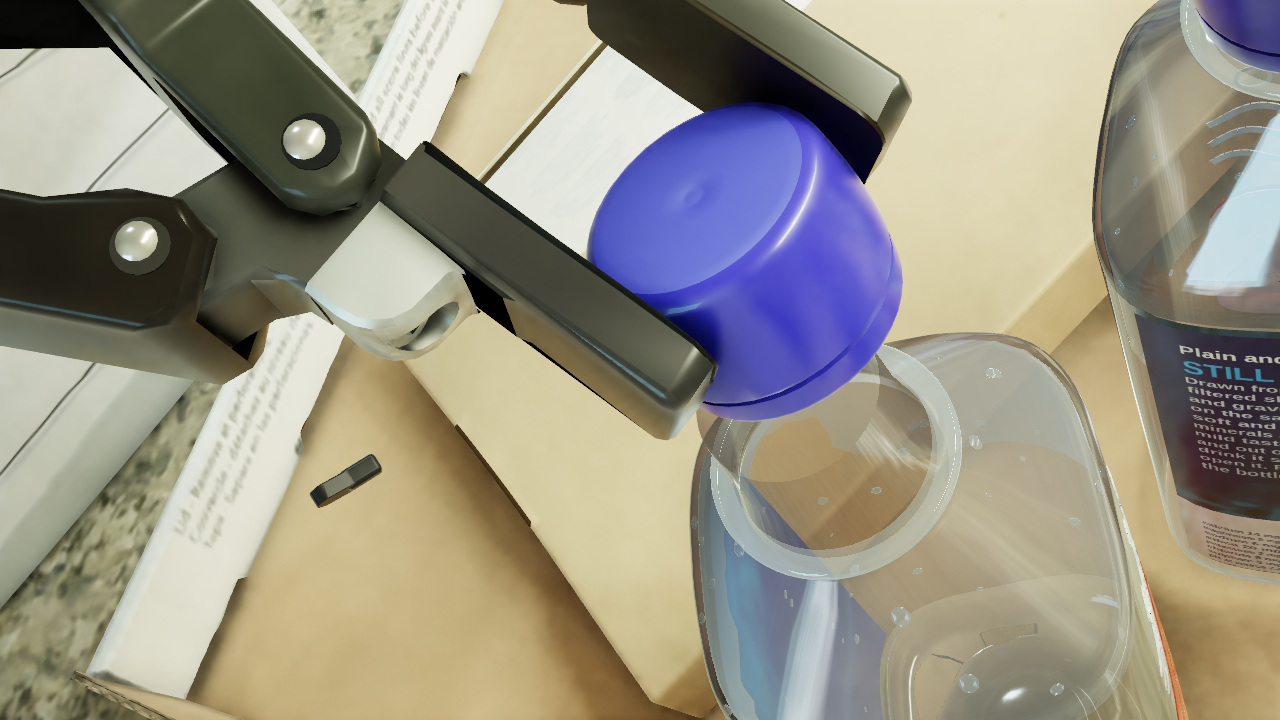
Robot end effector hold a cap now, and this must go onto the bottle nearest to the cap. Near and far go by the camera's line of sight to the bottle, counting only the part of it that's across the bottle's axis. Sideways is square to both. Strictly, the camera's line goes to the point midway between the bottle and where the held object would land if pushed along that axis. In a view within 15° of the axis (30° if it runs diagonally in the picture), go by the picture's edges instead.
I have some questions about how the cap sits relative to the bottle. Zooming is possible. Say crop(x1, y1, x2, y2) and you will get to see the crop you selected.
crop(550, 90, 980, 520)
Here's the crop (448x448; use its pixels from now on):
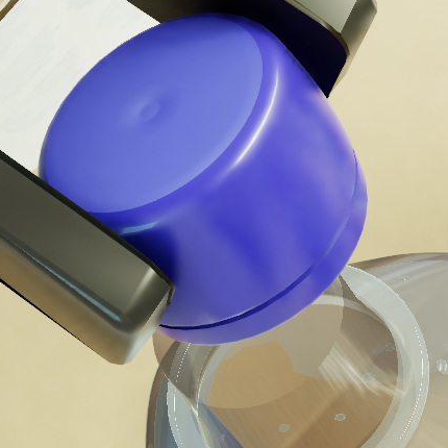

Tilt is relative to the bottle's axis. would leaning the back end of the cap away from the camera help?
no

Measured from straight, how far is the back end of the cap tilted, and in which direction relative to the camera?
11.8°, away from the camera

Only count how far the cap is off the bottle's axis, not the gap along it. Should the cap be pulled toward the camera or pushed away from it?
pulled

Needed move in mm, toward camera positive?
3.5 mm

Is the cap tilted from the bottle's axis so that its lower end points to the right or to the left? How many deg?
2.6° right
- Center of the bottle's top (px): [244, 314]
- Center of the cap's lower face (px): [247, 237]
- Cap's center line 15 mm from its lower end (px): [182, 153]
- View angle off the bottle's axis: 32.6°
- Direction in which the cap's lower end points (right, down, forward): [0.52, 0.56, 0.65]
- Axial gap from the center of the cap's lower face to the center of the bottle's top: 7.2 mm
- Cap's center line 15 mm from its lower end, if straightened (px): [200, 166]
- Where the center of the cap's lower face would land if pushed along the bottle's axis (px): [267, 267]
